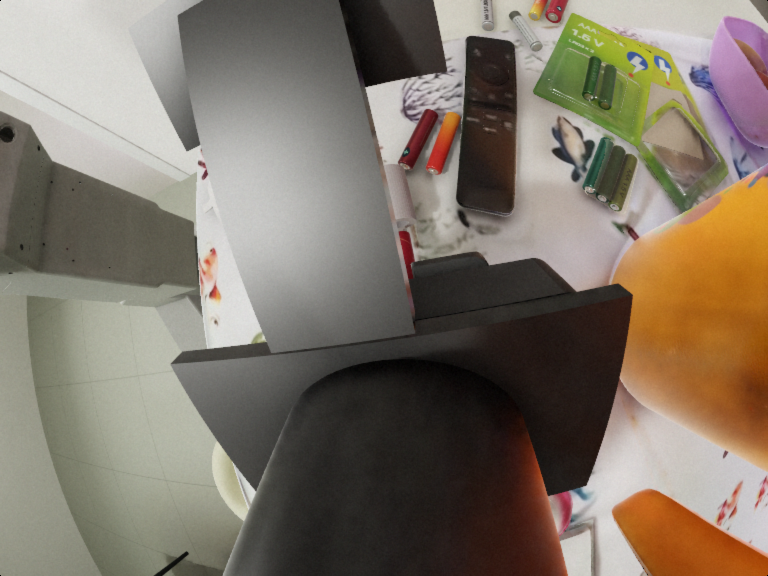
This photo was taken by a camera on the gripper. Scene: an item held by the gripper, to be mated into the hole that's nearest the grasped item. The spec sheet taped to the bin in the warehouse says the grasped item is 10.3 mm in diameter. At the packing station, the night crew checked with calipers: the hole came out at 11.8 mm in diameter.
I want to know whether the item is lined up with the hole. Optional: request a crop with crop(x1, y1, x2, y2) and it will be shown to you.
crop(340, 180, 450, 290)
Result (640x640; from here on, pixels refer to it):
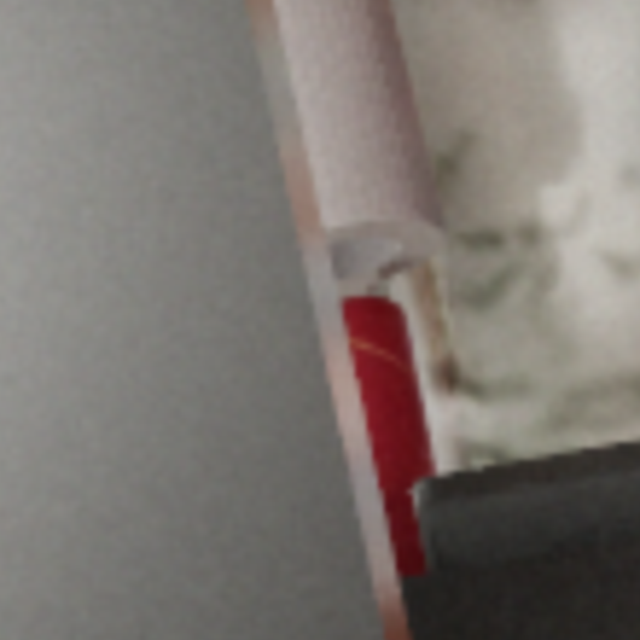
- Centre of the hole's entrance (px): (339, 260)
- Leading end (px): (349, 305)
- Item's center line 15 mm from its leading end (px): (377, 459)
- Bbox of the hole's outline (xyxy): [278, 237, 401, 282]
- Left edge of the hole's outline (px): (276, 274)
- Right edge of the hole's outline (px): (402, 246)
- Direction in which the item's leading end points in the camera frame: [-0.15, -0.96, 0.24]
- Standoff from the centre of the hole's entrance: 4.6 mm
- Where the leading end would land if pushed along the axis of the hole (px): (338, 259)

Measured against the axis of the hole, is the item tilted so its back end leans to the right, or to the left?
Left

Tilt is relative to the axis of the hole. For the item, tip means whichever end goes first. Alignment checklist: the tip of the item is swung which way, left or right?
right

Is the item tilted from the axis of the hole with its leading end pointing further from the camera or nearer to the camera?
Further

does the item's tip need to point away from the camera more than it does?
no
